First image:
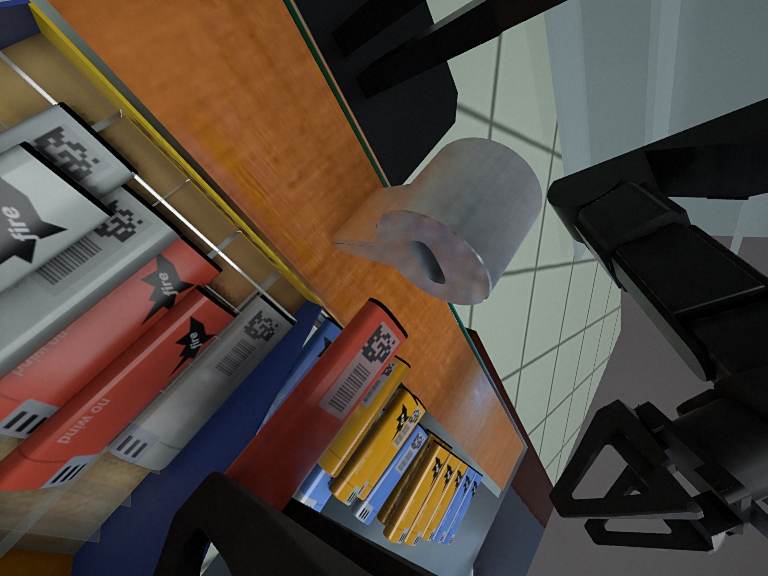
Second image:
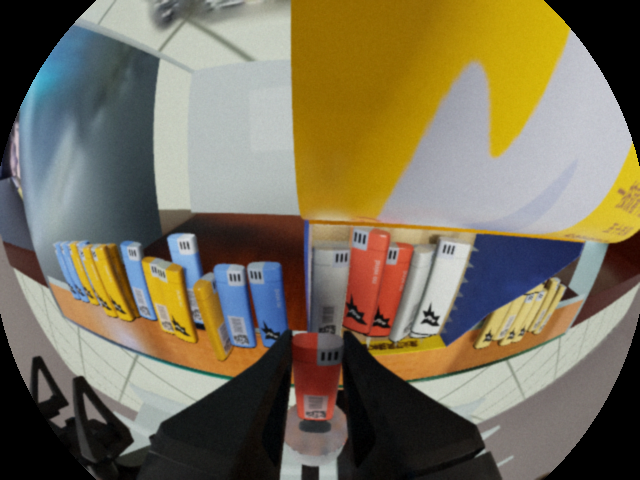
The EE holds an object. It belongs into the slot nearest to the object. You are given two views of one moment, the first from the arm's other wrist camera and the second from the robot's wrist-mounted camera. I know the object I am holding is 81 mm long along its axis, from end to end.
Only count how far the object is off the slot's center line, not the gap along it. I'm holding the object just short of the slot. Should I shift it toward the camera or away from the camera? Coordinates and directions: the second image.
I should shift it away from the camera.
